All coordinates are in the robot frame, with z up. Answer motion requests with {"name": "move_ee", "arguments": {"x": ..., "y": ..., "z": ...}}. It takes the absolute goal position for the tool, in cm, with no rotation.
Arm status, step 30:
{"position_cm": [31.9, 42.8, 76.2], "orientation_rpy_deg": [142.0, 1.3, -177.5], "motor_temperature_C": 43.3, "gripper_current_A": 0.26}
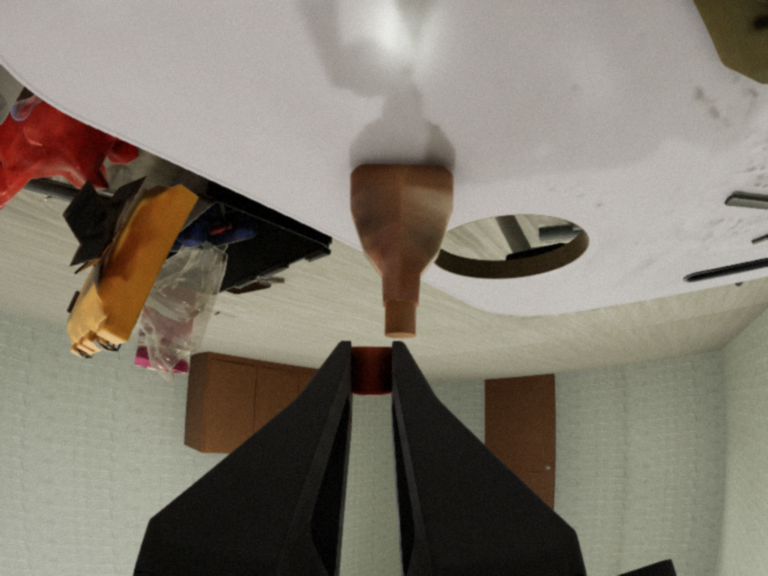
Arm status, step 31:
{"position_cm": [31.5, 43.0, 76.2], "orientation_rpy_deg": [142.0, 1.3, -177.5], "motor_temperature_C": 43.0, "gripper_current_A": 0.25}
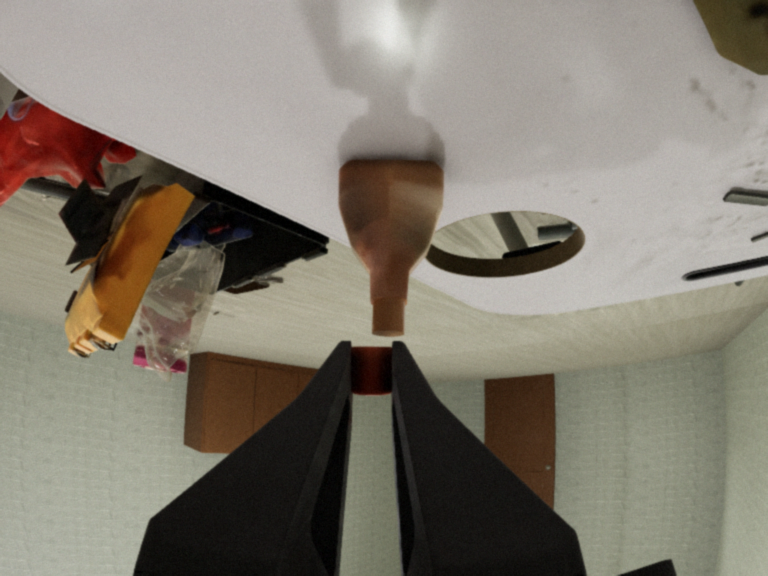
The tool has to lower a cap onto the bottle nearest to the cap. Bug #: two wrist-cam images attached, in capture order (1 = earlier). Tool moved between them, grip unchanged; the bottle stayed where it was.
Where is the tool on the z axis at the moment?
76.2
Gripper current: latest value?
0.25 A
